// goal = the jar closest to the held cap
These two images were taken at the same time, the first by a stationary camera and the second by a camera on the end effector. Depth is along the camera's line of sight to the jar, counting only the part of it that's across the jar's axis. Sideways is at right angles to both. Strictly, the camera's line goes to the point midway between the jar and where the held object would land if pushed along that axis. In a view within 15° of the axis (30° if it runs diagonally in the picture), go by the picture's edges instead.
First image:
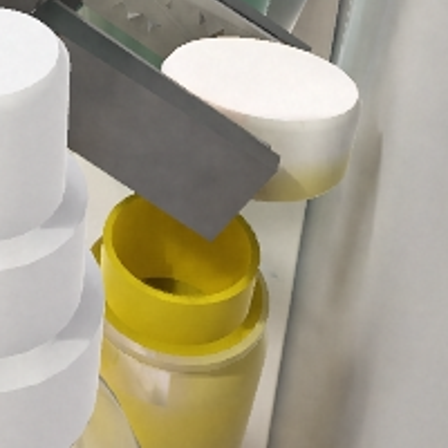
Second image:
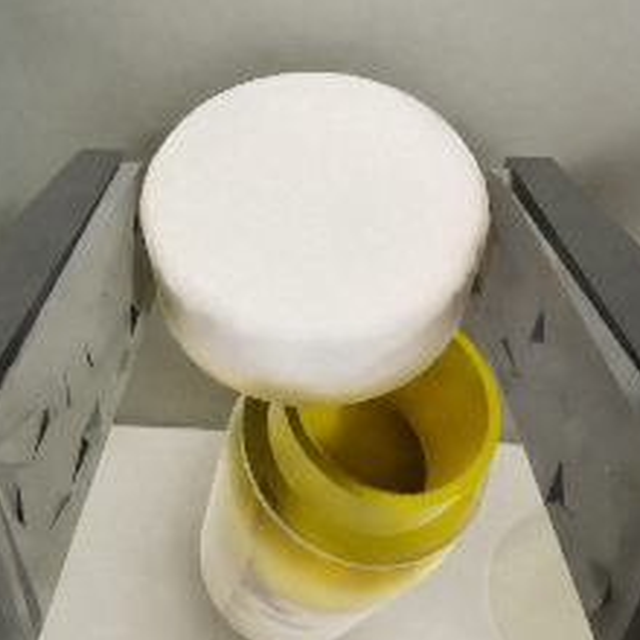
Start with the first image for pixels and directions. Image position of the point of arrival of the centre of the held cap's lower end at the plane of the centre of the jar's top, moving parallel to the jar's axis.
(233, 205)
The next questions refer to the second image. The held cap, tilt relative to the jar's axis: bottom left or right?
right
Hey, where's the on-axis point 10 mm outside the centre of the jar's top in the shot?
(419, 350)
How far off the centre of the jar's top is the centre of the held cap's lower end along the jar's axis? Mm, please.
13.2 mm
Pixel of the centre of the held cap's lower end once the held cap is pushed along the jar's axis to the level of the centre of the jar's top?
(291, 332)
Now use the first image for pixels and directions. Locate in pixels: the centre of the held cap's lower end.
(245, 148)
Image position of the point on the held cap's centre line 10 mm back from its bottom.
(256, 96)
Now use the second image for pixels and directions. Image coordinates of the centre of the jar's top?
(392, 391)
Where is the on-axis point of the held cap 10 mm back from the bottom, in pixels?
(314, 208)
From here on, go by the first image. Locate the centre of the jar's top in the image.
(180, 240)
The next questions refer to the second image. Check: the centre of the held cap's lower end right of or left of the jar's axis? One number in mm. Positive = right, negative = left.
-13.5
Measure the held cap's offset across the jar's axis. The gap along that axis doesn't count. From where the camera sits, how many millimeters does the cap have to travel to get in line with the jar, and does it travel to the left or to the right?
13.5 mm, to the right
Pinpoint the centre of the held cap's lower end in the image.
(312, 269)
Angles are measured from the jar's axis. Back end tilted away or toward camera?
toward
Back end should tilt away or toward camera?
away
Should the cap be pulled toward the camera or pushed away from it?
pulled
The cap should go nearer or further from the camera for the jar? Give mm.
Nearer, 0.9 mm.
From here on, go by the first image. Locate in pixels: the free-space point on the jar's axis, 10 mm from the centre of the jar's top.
(186, 198)
